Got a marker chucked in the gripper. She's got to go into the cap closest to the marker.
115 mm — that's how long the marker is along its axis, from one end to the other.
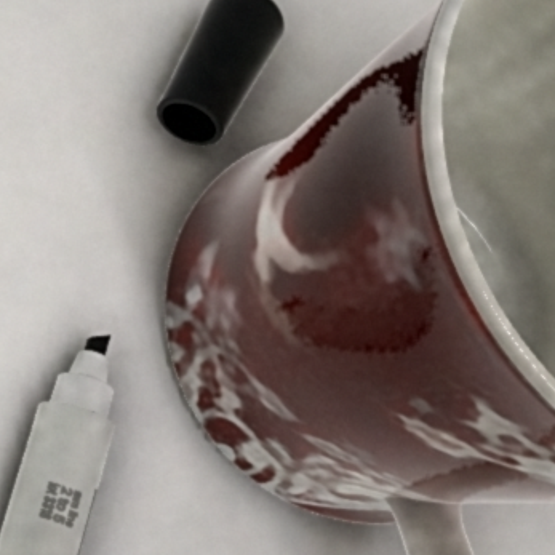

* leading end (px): (102, 333)
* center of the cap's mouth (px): (188, 122)
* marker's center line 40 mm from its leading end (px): (52, 509)
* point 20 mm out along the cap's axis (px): (150, 191)
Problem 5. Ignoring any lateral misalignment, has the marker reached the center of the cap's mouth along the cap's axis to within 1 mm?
no
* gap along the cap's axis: 55 mm
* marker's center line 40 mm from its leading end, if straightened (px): (14, 493)
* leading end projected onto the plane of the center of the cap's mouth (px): (210, 136)
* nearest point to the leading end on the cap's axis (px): (79, 318)
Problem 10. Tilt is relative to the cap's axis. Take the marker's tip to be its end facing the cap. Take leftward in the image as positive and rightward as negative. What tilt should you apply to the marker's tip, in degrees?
-12°
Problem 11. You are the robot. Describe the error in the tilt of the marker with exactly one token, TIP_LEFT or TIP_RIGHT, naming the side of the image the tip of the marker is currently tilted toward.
TIP_LEFT
